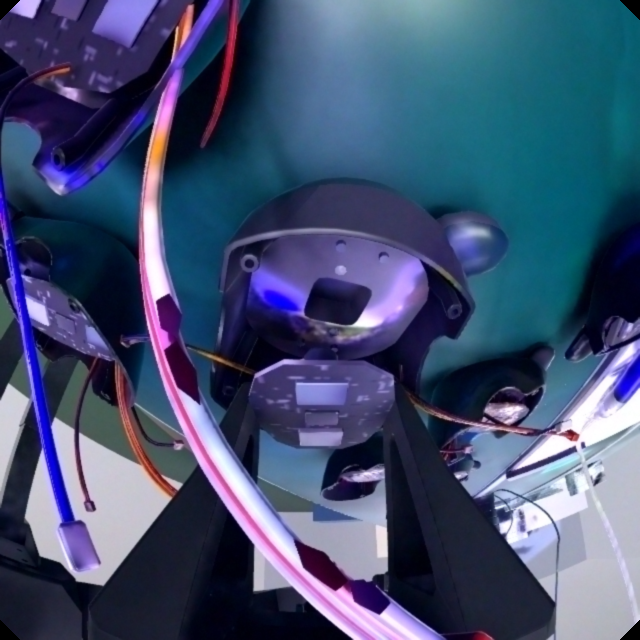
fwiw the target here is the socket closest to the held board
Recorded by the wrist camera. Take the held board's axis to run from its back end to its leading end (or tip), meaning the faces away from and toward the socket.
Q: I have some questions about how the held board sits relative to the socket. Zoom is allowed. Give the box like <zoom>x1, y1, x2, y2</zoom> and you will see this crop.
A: <zoom>150, 210, 400, 460</zoom>
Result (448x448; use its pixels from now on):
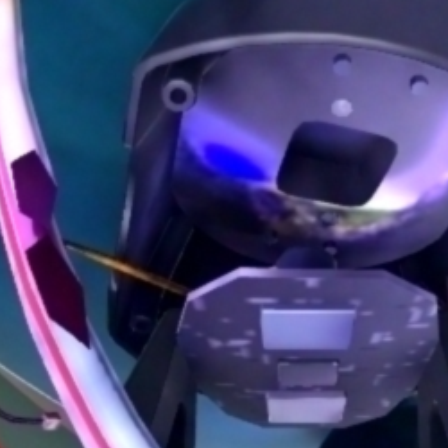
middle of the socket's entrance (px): (335, 167)
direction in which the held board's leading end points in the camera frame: [-0.01, -0.75, 0.66]
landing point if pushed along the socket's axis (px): (306, 209)

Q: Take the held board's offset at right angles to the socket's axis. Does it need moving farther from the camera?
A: No.

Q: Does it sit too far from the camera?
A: Yes.
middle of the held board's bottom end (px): (306, 259)
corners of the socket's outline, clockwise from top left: (298, 115), (405, 140), (365, 210), (270, 191)

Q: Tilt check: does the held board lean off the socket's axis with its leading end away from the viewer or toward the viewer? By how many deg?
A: toward, 1°

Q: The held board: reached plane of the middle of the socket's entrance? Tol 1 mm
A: no

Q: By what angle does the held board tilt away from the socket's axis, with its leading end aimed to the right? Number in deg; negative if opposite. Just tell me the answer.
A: 0
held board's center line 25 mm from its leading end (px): (307, 376)
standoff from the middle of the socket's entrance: 13 mm
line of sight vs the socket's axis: 45°
